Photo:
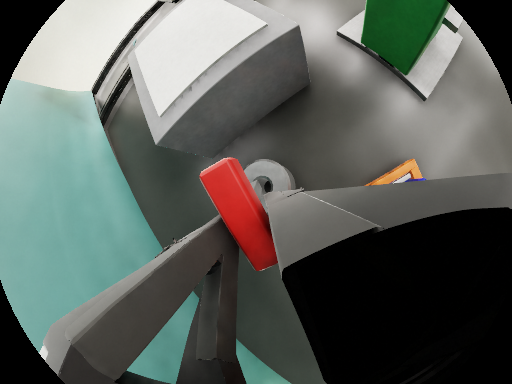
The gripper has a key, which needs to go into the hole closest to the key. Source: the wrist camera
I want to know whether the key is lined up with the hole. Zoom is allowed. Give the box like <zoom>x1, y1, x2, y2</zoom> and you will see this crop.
<zoom>190, 130, 290, 230</zoom>
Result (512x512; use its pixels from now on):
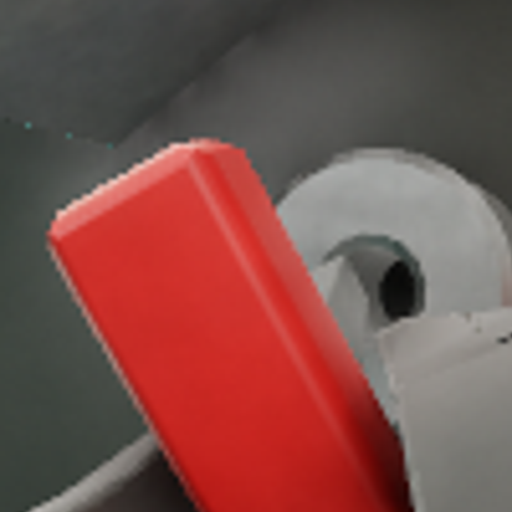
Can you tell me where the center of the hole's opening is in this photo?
[368, 291]
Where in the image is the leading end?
[333, 290]
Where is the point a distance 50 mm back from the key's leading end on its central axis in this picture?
[301, 381]
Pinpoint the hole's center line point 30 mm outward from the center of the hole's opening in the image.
[293, 290]
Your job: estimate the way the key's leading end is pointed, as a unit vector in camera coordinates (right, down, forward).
[0.05, -0.20, 0.98]
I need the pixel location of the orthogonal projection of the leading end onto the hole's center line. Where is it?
[356, 291]
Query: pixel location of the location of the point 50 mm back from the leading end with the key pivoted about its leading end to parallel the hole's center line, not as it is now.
[159, 286]
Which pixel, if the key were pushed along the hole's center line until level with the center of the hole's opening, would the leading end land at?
[346, 290]
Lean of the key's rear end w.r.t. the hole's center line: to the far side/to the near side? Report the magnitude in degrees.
Near side, 17°
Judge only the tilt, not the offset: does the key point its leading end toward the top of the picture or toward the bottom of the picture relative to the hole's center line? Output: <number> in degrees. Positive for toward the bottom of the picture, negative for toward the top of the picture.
-10
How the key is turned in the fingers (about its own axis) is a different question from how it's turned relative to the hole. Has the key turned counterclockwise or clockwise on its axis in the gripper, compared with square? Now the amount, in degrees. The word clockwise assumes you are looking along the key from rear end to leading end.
Counterclockwise, 2°
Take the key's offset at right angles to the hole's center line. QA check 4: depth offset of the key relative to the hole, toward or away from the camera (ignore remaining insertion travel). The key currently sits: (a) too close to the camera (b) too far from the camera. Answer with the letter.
b
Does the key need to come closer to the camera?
Yes.
